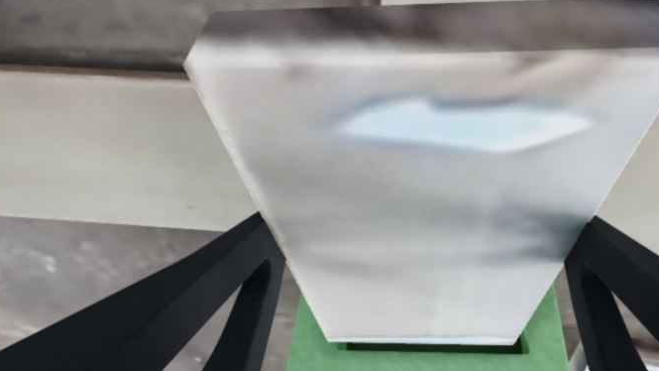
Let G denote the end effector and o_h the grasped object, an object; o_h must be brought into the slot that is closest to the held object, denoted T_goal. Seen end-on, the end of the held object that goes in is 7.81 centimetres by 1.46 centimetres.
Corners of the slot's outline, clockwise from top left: (342, 307), (524, 309), (530, 354), (336, 350)
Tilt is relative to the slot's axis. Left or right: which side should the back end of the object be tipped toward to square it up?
Left
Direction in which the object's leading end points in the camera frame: [0.03, 0.64, 0.77]
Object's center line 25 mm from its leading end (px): (418, 306)
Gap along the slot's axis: 5.1 mm
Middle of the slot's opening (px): (431, 329)
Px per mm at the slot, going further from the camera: 2.4
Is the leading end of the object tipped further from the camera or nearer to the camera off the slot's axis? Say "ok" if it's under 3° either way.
ok
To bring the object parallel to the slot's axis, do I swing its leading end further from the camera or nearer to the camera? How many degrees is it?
1° nearer
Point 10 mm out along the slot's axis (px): (430, 322)
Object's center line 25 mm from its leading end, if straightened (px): (414, 305)
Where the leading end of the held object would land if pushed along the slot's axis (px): (419, 329)
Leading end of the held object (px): (418, 326)
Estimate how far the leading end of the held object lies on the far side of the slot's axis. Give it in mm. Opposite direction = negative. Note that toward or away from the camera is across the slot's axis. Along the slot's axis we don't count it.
0.7
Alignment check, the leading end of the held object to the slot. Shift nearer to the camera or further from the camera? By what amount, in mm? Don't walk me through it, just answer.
0.7 mm nearer
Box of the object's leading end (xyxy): [326, 307, 512, 346]
